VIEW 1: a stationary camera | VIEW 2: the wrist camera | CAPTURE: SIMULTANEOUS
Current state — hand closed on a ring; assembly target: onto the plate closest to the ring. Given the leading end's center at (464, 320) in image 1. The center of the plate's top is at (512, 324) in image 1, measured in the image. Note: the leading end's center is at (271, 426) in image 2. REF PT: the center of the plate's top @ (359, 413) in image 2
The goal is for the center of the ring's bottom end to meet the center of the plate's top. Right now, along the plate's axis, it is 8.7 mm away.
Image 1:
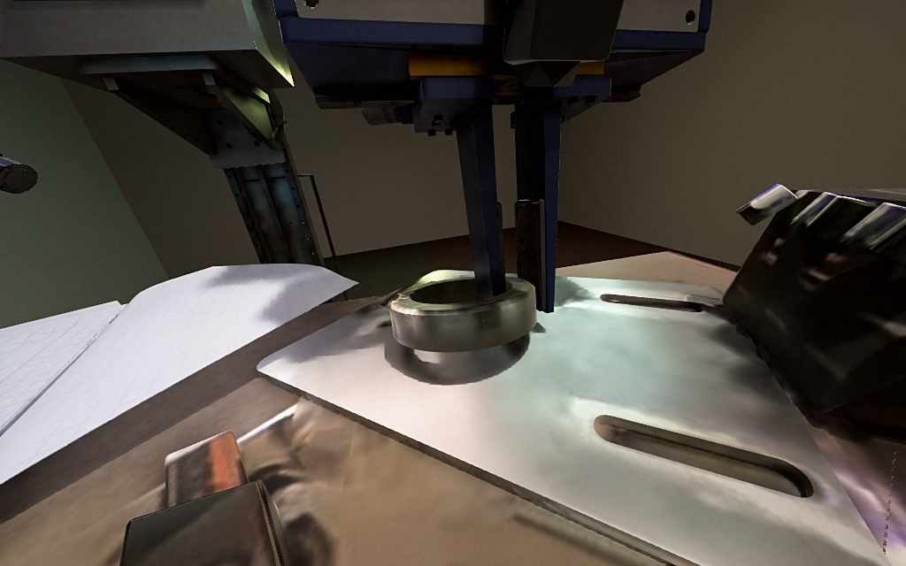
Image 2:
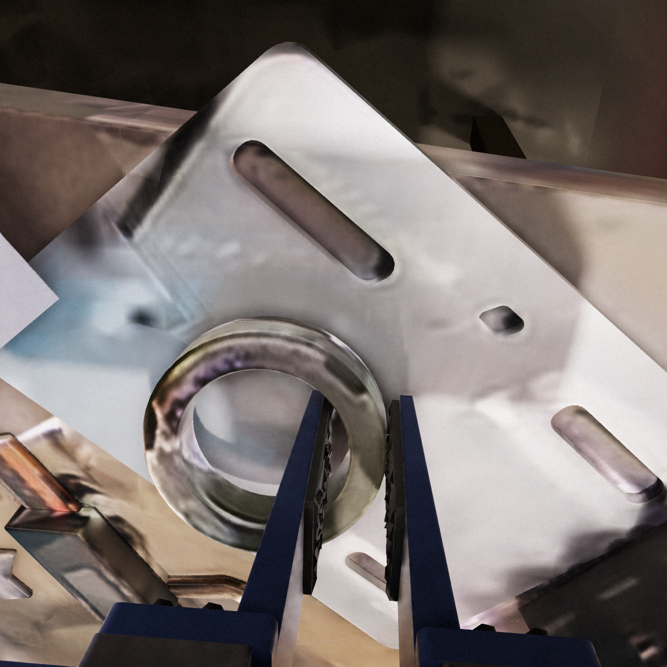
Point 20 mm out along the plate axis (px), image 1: (511, 289)
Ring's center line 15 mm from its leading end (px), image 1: (460, 291)
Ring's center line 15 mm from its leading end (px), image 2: (262, 450)
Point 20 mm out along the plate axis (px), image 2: (353, 457)
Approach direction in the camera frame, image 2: [0.12, -0.49, 0.86]
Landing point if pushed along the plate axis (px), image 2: (277, 408)
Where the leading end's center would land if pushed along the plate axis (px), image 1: (465, 336)
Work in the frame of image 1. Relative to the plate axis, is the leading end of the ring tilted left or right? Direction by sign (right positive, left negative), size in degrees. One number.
2
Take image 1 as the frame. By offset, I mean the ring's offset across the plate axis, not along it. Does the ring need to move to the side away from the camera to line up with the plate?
Yes
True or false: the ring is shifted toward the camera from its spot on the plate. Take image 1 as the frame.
True
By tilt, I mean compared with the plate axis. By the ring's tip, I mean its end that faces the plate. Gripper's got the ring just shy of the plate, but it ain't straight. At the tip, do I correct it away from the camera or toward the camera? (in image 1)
Away
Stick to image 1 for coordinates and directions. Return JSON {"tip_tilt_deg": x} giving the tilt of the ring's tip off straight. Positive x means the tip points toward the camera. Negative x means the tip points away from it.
{"tip_tilt_deg": 12}
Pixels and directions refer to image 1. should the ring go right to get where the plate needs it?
yes
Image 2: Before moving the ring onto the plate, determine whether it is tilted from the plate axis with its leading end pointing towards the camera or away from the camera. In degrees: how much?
Away, 12 deg
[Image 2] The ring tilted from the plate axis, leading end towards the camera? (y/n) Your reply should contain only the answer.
No
